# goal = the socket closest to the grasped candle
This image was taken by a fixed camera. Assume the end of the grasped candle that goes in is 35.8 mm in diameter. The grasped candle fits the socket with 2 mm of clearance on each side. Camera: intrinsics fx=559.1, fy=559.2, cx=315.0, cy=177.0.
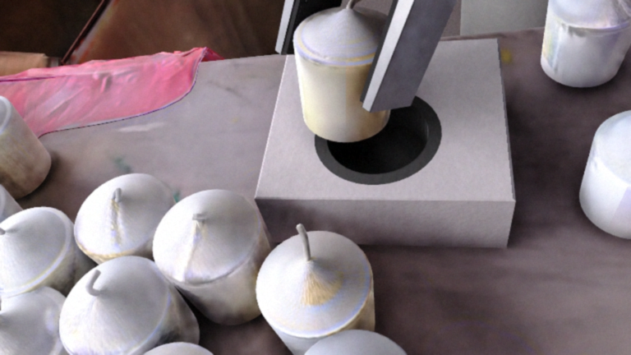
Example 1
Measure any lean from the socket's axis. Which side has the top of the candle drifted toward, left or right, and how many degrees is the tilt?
Right, 7.1°
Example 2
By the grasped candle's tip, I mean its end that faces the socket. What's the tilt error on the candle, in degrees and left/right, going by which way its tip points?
7.1° left
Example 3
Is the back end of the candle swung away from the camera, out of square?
Yes
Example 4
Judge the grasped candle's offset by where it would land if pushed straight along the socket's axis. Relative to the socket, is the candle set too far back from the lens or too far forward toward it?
Too far back from the lens, 9 mm.
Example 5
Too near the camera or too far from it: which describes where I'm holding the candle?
Too far from it.
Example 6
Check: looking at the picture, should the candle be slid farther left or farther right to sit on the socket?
Farther right
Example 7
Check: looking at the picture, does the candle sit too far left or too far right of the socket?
Too far left
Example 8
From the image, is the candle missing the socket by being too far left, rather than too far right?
Yes
